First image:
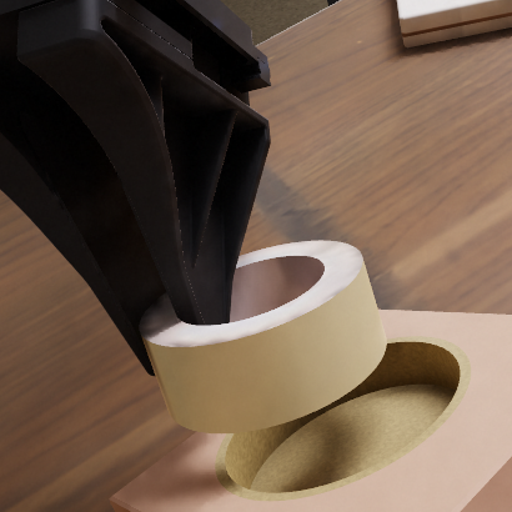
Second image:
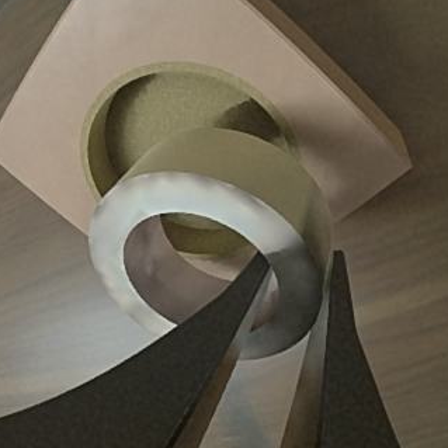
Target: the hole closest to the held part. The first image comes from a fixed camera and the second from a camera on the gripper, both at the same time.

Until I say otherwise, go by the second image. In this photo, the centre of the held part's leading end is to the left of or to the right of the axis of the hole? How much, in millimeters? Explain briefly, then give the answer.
Leading end at (225, 227), hole at (185, 173)
Gap along the axis ≈ 14.6 mm
Pushed straight in, it lands at (232, 201)
Its miss has a component of 53.7 px to the right
Scale that way ≈ 2.9 px/mm
Offset = 53.7 / 2.9 = 18.5 mm
Answer: 18.5 mm right
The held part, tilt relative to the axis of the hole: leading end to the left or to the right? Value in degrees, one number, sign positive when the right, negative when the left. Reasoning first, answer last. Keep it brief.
Leading end at (225, 227)
20 mm back along its center line: (204, 267)
If it were straight, that would be at (213, 269)
The difference has a component of 9.1 px to the left
At about 3.46 px/mm, that's 9.1 / 3.46 = 2.6 mm
Its back end leans asin(2.6 / 20) = 7° that way, so its leading end points to the right
Answer: +7
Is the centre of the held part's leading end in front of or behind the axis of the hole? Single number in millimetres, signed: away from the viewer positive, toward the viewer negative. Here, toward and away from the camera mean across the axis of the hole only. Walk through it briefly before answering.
The second image: leading end at (225, 227), hole at (185, 173)
The first image: leading end at (276, 366), hole at (340, 408)
Let g be the gap along the axis, d the offset away from the second image's camera, and s the offset to the right in the second image
s ≈ 18.6 mm
In the second image it looks 10.5 mm out along the axis: 0.57 g + 0.81 d - 0.09 s = 10.5
In the first image it looks 19.3 mm out along the axis: 0.91 g + 0.34 d + 0.25 s = 19.3
Solving: g = 14.2 mm, d = 5.0 mm
Answer: +5.0
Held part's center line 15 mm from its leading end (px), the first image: (261, 322)
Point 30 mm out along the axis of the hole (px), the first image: (299, 318)
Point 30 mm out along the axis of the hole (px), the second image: (160, 227)
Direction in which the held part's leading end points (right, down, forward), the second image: [0.31, -0.47, 0.83]
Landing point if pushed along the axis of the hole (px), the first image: (295, 407)
